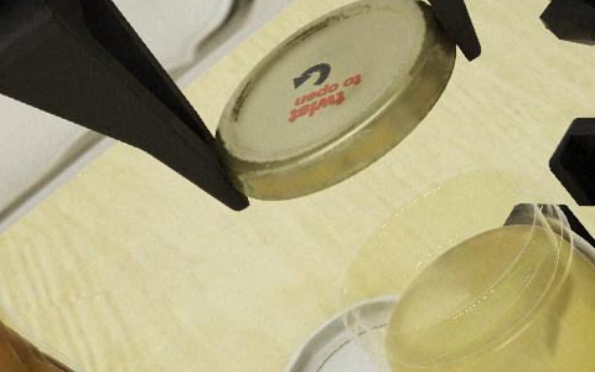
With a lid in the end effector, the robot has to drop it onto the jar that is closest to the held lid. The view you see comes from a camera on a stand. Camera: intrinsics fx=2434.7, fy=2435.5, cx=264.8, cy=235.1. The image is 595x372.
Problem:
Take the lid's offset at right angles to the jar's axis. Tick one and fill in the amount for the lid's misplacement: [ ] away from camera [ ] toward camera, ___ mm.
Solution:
Away from camera, 18 mm
